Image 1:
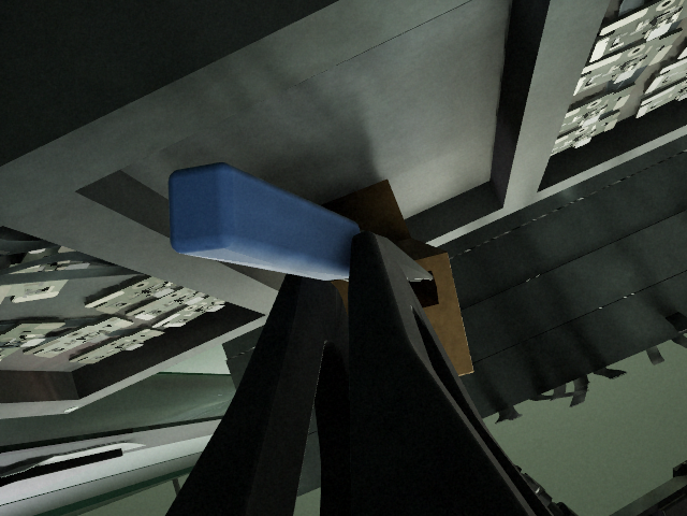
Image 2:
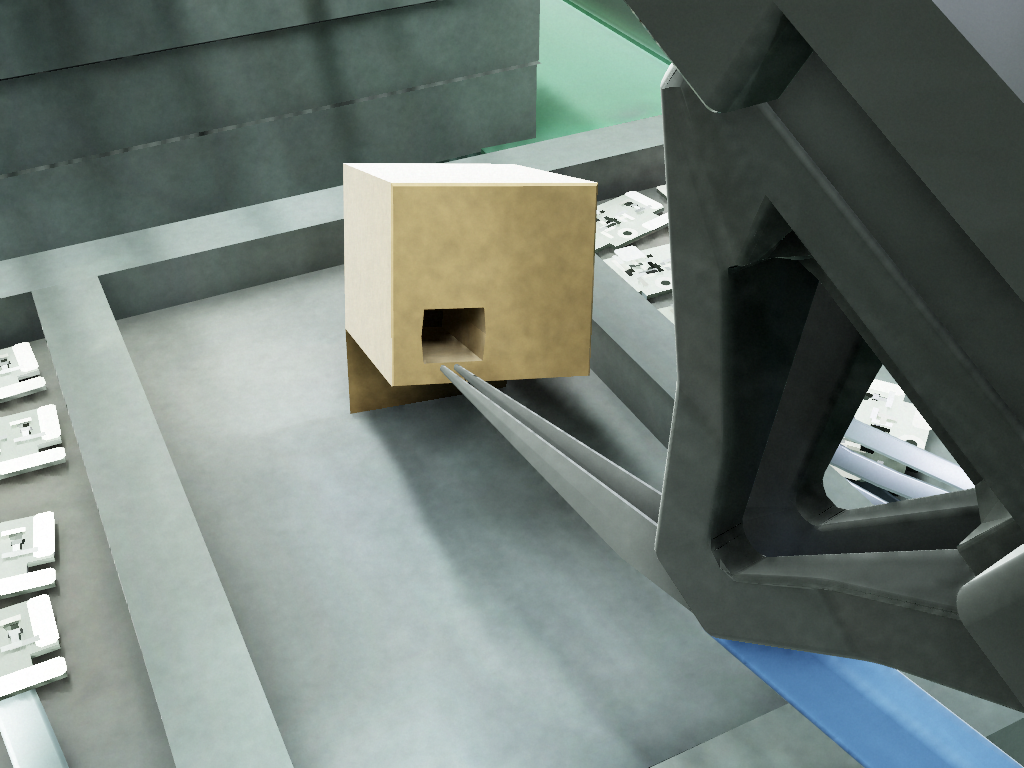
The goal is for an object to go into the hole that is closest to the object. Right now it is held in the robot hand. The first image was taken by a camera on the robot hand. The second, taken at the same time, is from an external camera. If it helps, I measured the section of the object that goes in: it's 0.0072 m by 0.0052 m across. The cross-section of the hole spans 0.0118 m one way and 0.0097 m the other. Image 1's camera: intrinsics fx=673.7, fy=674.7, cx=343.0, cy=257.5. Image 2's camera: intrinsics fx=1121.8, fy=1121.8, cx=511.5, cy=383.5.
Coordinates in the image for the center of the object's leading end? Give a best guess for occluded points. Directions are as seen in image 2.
(448, 366)
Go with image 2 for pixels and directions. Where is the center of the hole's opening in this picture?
(453, 335)
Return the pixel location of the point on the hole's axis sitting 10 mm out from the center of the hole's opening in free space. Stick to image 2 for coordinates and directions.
(468, 347)
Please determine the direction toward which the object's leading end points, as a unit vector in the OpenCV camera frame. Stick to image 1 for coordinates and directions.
[0.35, 0.10, 0.93]
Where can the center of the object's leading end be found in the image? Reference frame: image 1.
(426, 278)
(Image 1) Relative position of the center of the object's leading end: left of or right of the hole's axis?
right
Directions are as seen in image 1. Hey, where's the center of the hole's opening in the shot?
(416, 292)
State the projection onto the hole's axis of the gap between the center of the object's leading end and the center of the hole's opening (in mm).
5.9
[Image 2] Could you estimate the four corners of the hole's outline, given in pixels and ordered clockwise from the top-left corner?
(421, 309), (486, 307), (485, 360), (421, 363)
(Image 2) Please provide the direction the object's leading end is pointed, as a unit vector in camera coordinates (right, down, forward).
[-0.61, -0.48, 0.63]
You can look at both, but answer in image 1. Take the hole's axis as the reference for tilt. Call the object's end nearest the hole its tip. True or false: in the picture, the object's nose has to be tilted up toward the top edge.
True
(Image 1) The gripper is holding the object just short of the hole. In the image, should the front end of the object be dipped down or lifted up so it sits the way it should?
up
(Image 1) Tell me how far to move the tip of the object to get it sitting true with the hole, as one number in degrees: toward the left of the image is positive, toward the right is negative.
26°
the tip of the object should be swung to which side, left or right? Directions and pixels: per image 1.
left
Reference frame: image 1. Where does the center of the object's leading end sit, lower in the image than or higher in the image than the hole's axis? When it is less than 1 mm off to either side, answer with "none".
higher
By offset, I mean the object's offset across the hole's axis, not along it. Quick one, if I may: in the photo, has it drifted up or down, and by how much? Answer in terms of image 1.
Up, 4.6 mm
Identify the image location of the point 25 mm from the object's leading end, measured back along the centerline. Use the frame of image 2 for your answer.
(539, 440)
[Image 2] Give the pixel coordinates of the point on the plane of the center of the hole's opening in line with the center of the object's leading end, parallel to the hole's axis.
(440, 358)
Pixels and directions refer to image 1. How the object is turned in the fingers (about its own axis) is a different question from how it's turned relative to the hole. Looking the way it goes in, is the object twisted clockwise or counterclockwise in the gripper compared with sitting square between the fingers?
It's twisted clockwise in the gripper.
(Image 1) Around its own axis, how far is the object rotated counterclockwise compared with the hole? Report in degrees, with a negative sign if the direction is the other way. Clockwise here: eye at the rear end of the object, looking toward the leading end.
-8
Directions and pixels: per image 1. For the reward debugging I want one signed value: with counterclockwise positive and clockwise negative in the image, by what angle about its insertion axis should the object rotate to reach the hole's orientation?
8°
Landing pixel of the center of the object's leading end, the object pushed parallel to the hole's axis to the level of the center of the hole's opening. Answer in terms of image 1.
(421, 275)
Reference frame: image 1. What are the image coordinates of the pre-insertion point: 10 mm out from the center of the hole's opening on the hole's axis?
(424, 297)
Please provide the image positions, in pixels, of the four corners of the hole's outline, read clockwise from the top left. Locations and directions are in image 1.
(392, 280), (432, 269), (440, 303), (399, 314)
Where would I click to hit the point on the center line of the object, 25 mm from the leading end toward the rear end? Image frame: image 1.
(401, 270)
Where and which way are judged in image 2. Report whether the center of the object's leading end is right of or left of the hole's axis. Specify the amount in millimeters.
2.6 mm left
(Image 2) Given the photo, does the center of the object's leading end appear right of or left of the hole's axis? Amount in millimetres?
2.6 mm left
